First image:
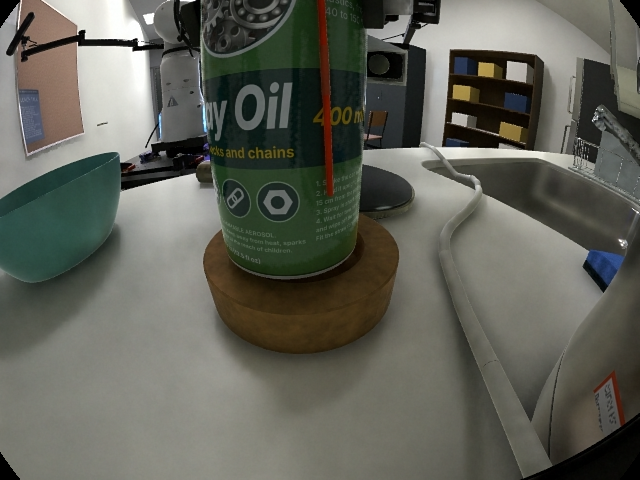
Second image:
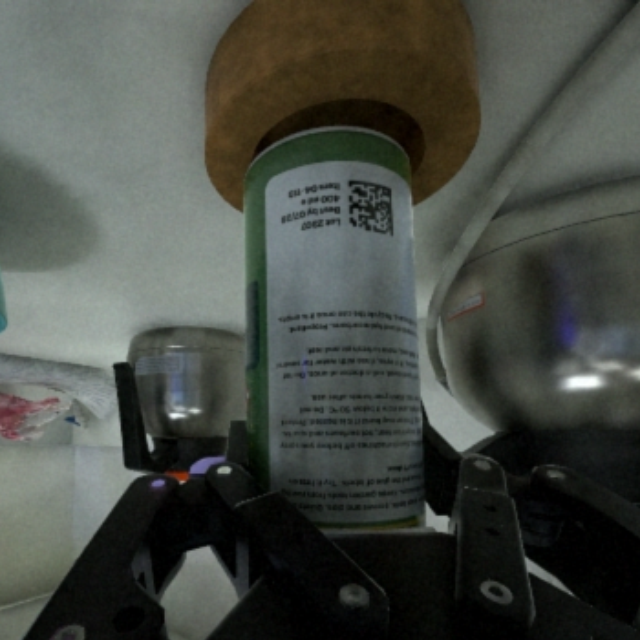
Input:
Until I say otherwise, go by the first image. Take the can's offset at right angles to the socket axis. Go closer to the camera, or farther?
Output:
Farther.

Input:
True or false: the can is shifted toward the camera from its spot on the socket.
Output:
True

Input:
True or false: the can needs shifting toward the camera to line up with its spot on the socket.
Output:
False

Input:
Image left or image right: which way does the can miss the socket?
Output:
Image left
